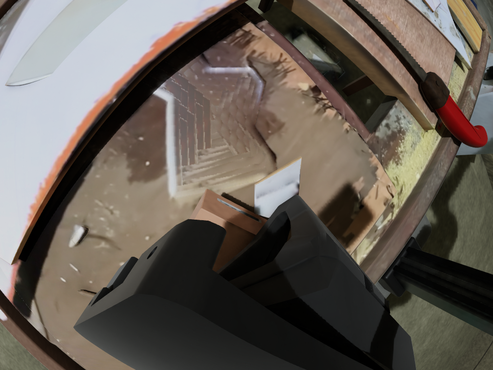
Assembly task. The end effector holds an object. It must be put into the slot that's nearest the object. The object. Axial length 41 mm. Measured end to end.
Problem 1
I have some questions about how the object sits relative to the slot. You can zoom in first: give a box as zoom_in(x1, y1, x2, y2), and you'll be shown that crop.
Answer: zoom_in(180, 120, 320, 260)
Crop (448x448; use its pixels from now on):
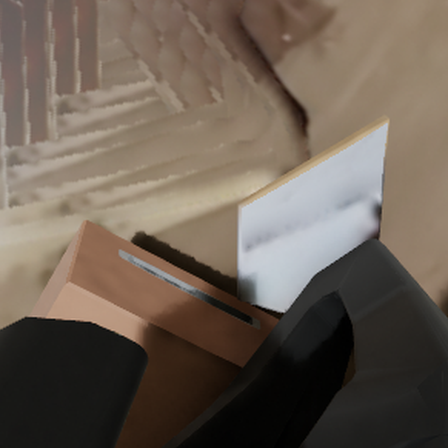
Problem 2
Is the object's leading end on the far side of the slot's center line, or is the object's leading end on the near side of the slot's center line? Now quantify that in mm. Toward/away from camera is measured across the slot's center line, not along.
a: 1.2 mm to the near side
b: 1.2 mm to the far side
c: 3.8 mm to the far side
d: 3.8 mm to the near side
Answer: c
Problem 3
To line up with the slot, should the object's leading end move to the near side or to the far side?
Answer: Near side
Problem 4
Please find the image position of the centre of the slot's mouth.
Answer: x=191, y=290
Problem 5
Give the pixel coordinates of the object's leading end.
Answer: x=252, y=307
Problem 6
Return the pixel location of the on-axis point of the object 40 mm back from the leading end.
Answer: x=379, y=121
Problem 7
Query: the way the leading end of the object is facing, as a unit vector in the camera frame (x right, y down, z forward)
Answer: [-0.52, 0.81, 0.29]
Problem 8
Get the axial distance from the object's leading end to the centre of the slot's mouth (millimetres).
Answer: 2.4 mm
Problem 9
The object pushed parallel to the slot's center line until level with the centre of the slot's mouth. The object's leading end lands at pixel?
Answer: x=245, y=317
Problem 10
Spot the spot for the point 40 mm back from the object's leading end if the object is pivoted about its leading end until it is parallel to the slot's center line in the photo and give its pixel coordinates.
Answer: x=381, y=122
